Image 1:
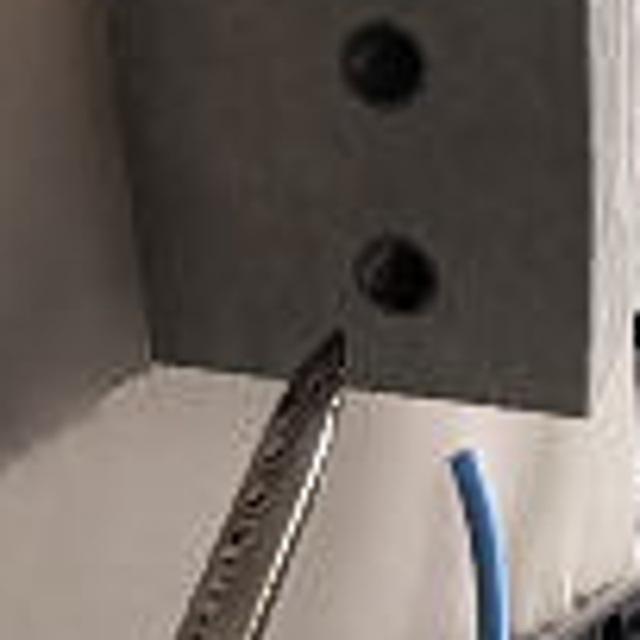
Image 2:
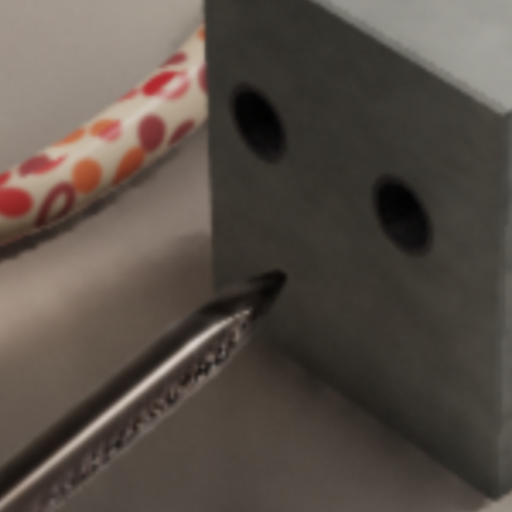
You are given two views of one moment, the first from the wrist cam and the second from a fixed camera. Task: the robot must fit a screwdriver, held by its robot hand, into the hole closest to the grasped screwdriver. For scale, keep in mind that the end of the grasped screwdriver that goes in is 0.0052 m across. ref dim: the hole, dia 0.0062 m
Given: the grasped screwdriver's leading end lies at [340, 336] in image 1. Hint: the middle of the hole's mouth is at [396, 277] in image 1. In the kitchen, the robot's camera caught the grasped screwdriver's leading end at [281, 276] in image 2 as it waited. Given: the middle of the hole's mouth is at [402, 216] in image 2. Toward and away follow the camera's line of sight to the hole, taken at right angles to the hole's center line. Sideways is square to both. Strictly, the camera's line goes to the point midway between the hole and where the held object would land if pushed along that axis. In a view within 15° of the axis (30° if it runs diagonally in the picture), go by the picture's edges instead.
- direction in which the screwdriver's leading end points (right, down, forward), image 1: [0.32, -0.67, 0.67]
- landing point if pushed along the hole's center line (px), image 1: [393, 266]
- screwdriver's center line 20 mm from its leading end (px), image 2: [133, 399]
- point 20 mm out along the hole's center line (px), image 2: [220, 319]
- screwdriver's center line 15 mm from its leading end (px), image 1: [282, 481]
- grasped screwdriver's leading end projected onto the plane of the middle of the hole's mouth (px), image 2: [394, 212]

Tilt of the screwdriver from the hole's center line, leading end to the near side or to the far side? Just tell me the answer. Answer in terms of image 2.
far side

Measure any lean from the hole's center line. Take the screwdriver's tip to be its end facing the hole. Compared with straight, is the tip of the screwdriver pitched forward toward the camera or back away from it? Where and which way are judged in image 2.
The tip is pitched back away from the camera.
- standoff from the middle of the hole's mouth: 13 mm

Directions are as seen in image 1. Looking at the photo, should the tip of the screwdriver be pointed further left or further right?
It should be pointed further right.

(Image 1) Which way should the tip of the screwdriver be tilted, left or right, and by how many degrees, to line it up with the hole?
Right, 11 degrees
